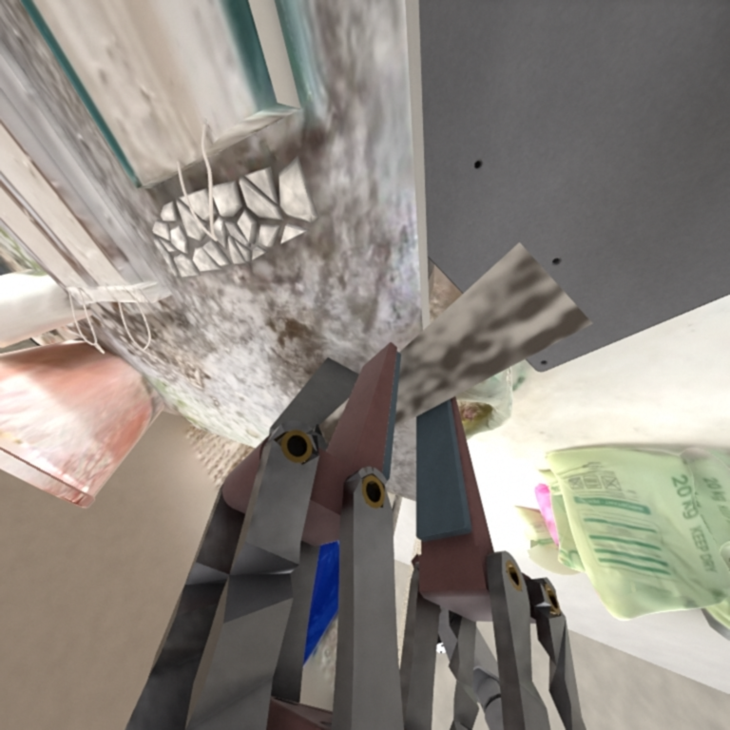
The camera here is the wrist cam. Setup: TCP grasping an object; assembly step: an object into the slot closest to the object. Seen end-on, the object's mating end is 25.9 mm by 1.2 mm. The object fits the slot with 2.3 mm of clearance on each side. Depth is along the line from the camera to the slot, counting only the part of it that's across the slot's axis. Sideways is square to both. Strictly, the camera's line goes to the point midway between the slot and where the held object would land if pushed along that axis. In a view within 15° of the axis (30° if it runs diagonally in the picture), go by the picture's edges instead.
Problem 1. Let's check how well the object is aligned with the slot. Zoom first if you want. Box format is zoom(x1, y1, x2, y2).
zoom(220, 330, 390, 500)
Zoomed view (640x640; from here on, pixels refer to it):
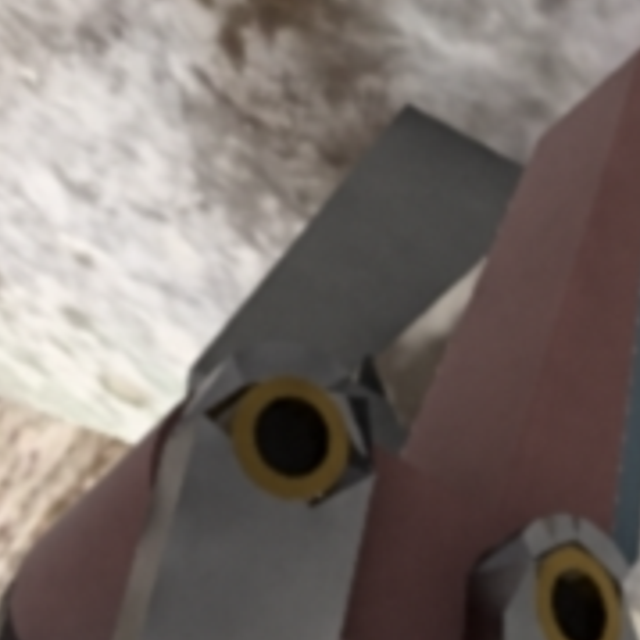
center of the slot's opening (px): (432, 407)
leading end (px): (403, 425)
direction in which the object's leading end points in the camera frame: [-0.63, 0.56, 0.53]
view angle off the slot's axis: 27°
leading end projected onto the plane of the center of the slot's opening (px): (400, 431)

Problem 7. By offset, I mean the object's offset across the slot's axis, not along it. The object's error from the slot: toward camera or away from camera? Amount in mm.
Toward camera, 6.8 mm.

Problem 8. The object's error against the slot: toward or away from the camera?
Toward

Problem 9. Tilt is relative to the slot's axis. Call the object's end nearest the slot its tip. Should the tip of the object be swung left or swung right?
It should be swung right.

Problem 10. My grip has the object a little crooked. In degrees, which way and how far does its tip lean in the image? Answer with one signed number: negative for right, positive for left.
18°

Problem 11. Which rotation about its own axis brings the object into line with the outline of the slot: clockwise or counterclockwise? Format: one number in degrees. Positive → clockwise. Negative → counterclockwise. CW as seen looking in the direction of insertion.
-14

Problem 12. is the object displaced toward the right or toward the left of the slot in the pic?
toward the left

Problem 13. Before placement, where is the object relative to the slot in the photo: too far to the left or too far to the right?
It's too far to the left.

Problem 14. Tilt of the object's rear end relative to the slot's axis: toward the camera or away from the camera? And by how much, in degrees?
away, 10°

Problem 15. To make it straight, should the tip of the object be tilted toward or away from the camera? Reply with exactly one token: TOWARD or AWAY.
AWAY
